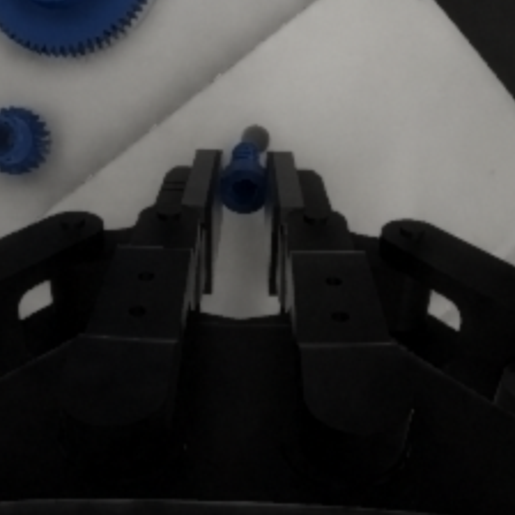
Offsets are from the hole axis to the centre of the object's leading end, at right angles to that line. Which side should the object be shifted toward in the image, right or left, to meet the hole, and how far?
Right, 3 mm
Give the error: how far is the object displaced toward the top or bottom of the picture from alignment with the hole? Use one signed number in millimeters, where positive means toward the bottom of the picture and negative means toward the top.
+5 mm
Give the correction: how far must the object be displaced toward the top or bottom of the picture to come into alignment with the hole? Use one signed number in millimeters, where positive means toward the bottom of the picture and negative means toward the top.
-5 mm
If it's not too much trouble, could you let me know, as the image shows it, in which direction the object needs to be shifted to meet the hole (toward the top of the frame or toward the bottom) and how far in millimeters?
Toward the top of the frame, 5 mm
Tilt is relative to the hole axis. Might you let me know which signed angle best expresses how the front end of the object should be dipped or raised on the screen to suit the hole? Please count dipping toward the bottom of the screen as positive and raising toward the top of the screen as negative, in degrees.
+22°
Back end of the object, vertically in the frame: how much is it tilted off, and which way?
22°, down
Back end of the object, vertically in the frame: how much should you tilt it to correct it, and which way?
22°, up
